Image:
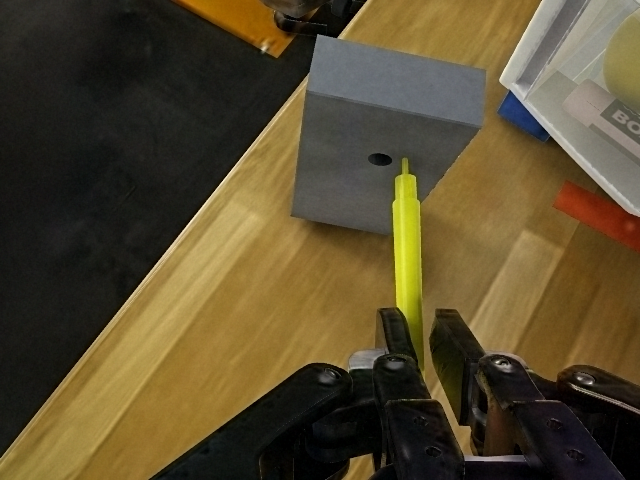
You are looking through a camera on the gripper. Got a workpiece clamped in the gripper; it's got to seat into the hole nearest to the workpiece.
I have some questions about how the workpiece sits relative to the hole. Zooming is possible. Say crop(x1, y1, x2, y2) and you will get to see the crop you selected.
crop(340, 80, 480, 220)
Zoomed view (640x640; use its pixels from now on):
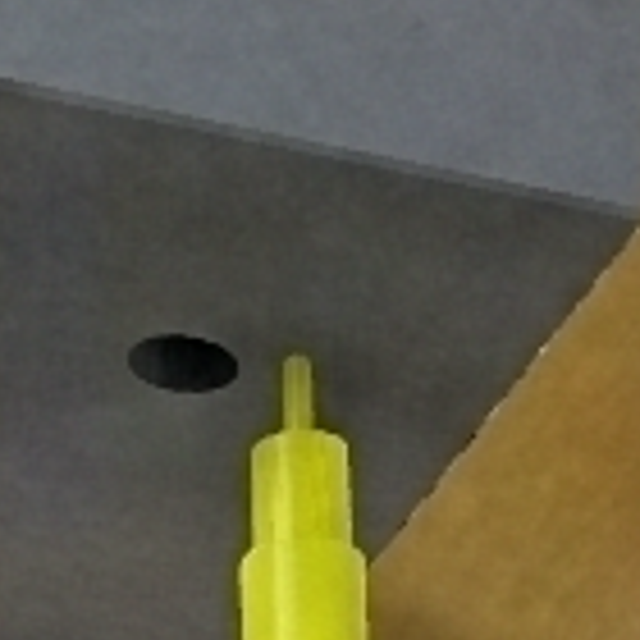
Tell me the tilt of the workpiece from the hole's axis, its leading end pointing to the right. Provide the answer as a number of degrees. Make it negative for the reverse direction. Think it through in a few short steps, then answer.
Leading end at [296, 356]
20 mm back along its center line: [303, 558]
If it were straight, that would be at [272, 555]
The difference has a component of 30.5 px to the right
At about 11.55 px/mm, that's 30.5 / 11.55 = 2.6 mm
Its rear end leans asin(2.6 / 20) = 7° that way, so its leading end points to the left
=> -7
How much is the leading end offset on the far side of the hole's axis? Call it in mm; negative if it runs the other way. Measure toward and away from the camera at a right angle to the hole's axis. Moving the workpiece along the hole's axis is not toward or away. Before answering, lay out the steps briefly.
Leading end at [296, 356], hole at [182, 364]
Gap along the axis ≈ 2.0 mm
Pushed straight in, it lands at [298, 337]
Its miss has a component of 39.2 px nearer to the camera
Scale that way ≈ 5.5 px/mm
Offset = 39.2 / 5.5 = 7.1 mm
=> -7.1
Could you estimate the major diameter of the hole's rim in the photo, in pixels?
113 px
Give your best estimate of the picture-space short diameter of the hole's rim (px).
56 px
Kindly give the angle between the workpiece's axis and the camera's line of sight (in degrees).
61°
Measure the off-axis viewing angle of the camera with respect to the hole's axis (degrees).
60°
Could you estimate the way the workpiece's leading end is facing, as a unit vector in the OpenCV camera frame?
[0.03, -0.94, 0.34]
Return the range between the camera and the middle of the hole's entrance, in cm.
21.0 cm
